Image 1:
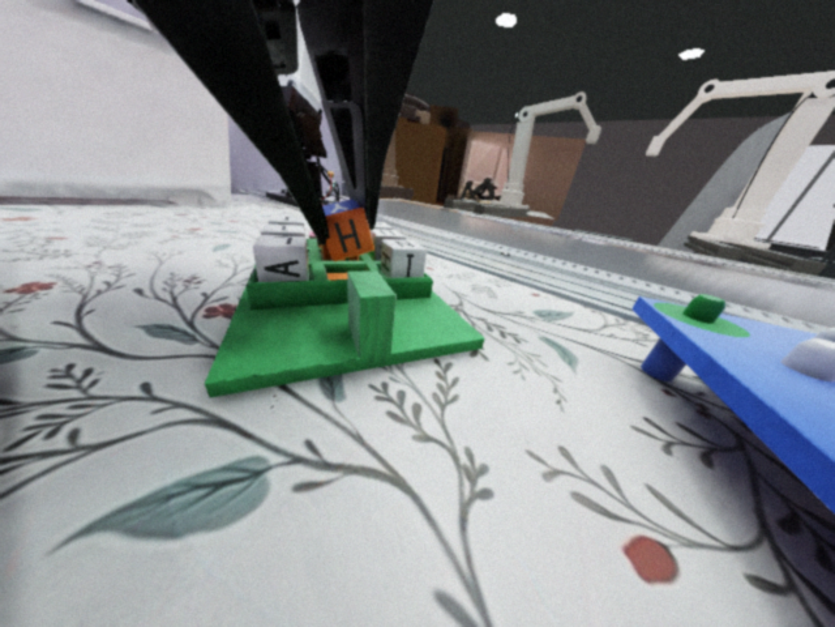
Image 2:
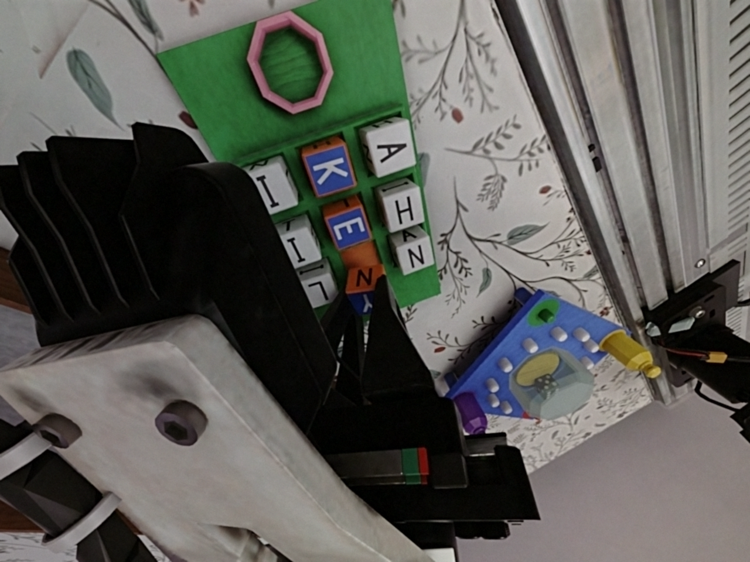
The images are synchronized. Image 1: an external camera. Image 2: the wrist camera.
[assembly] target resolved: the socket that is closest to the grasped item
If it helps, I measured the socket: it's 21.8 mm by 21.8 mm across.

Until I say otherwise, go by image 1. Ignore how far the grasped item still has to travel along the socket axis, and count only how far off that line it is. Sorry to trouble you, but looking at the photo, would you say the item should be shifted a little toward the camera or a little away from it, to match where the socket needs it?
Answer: away
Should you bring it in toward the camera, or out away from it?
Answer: Out away from it
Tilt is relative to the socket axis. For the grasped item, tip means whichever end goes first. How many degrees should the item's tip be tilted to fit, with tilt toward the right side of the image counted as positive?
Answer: -16°
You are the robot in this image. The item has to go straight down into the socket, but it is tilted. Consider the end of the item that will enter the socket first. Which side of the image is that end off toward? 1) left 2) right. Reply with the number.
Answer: 2
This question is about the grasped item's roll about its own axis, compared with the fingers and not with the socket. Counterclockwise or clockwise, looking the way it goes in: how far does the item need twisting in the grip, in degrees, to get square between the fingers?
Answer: counterclockwise, 8 degrees
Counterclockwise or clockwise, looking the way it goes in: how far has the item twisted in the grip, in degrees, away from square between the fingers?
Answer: clockwise, 8 degrees
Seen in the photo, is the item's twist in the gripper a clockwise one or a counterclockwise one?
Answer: It's a clockwise twist.
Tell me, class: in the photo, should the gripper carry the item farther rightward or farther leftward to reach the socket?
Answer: It should carry it farther leftward.
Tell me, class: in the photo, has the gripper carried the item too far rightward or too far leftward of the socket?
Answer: It has carried it too far rightward.
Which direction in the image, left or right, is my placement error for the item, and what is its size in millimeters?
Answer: Right, 2 mm
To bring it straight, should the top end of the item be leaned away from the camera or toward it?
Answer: Lean it 8 degrees away from the camera.
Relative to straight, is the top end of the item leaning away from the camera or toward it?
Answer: It leans 8 degrees toward the camera.
